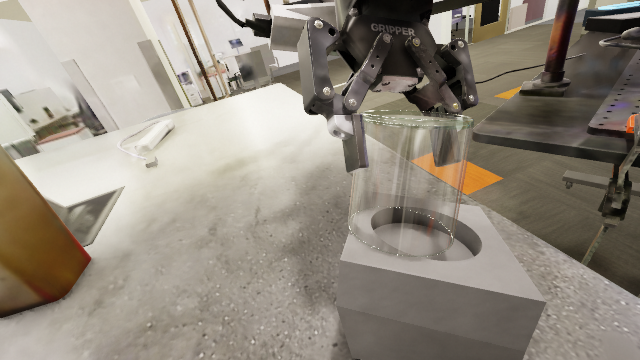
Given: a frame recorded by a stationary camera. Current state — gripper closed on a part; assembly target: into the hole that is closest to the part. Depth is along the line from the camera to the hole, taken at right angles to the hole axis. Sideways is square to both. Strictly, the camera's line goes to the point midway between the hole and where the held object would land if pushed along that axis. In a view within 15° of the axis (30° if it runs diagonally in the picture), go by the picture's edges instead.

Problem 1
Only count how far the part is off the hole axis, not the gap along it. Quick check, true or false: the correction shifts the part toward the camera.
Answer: False

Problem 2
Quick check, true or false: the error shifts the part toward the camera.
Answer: True

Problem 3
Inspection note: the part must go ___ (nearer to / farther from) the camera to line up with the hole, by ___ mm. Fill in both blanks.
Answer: Farther from, 10.5 mm

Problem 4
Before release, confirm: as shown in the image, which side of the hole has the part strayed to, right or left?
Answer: Left
